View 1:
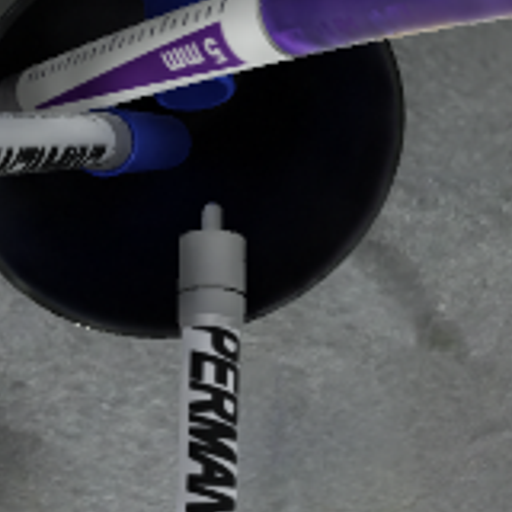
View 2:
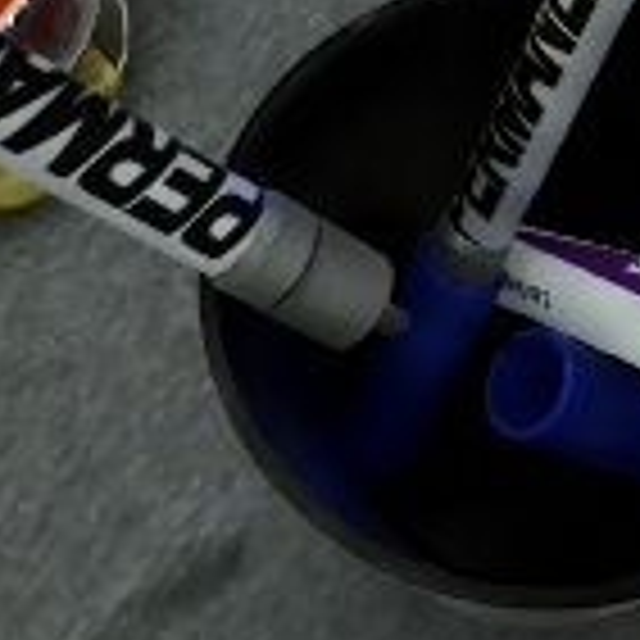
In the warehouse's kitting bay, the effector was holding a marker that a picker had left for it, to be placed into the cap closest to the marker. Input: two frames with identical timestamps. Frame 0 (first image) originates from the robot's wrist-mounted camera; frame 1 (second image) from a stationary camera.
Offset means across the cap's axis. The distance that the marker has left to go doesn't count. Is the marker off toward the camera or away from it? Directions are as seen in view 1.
toward
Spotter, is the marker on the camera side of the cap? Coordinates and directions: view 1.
Yes
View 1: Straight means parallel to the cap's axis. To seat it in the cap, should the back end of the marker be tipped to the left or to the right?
right
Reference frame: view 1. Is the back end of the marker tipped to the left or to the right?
left
